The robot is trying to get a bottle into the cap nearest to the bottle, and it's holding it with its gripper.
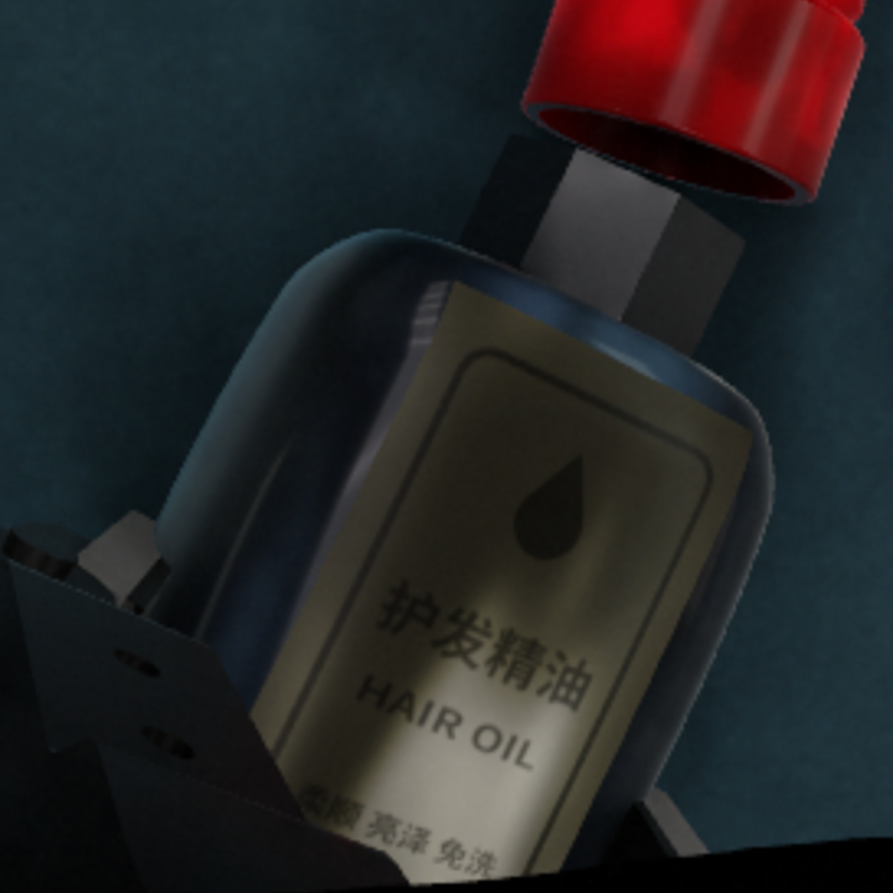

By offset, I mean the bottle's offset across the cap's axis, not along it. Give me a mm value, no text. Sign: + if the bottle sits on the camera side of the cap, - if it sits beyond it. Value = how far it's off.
8.7

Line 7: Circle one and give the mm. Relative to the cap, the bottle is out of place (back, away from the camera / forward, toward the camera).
Forward, toward the camera, 8.7 mm

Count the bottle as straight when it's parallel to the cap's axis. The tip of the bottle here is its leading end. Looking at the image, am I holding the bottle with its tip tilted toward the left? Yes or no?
No

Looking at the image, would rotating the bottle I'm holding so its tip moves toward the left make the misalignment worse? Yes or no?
No

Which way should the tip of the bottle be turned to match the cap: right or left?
Left

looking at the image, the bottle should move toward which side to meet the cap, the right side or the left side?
the right side

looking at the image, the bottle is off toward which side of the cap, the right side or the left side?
the left side

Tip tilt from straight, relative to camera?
3° away from the camera.

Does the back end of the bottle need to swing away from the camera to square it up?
Yes
